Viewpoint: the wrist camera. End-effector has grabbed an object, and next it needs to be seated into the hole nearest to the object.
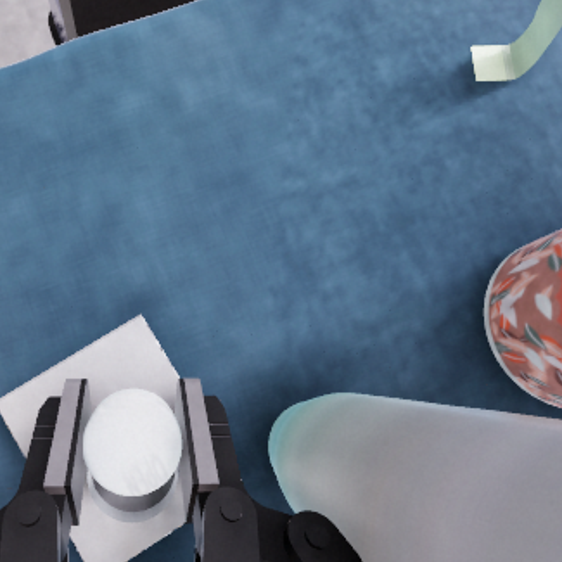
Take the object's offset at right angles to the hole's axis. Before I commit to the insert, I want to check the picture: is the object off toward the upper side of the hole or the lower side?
It's off toward the upper side in the picture.
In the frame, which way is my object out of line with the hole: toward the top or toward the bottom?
top
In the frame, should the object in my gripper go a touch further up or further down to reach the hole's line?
down
